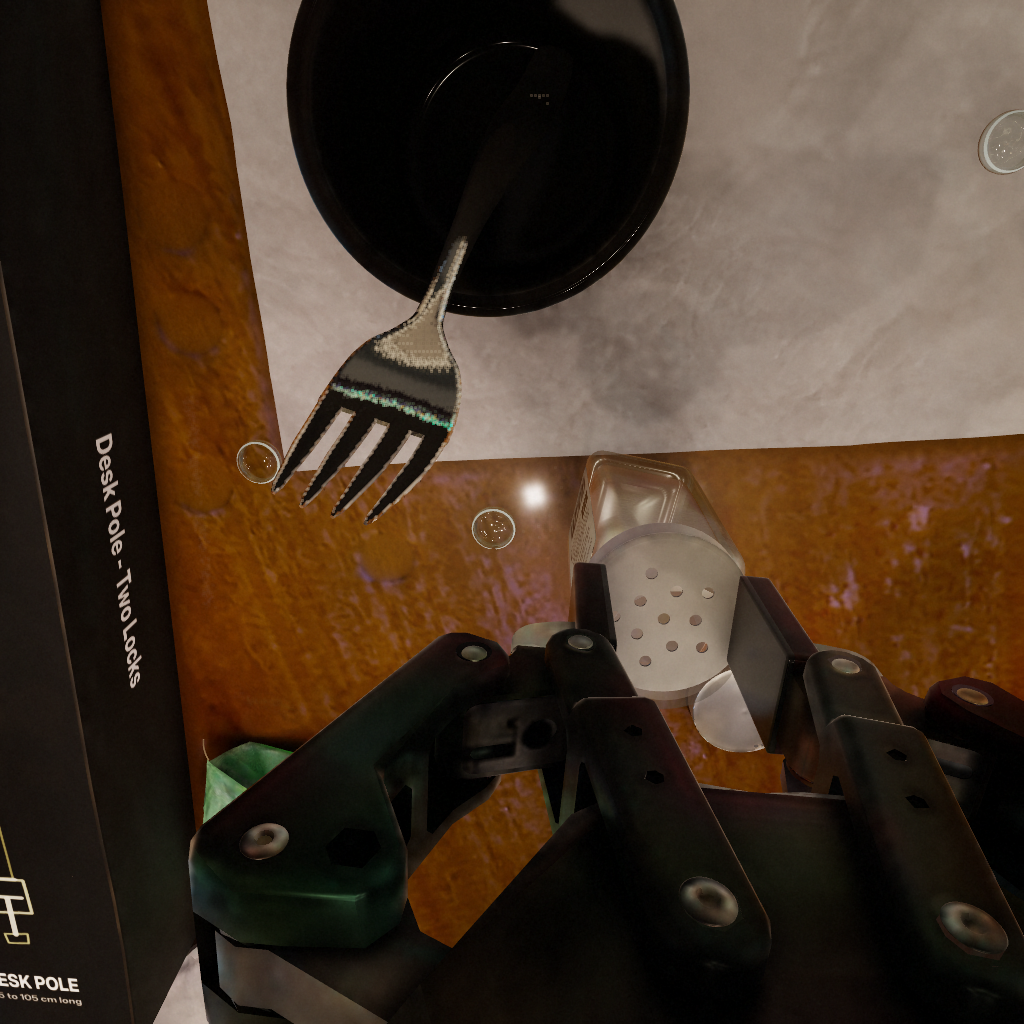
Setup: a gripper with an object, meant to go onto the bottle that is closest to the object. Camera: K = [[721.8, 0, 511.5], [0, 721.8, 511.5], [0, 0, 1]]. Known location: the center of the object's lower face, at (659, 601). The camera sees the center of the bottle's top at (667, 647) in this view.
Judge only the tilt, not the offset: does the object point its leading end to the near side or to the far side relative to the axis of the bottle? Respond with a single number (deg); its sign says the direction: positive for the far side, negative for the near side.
5

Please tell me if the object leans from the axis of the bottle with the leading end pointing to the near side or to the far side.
Far side

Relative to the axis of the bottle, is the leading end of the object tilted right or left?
Left

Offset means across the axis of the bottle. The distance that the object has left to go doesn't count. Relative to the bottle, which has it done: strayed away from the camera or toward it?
toward

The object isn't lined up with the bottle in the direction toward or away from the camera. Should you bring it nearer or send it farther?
Farther
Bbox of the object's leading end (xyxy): [576, 522, 743, 675]
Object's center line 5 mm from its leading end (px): (662, 609)
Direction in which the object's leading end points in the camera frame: [0.05, -0.27, 0.96]
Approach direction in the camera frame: [0.05, -0.35, 0.93]
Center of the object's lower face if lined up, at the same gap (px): (668, 653)
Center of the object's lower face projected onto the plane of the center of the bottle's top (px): (657, 595)
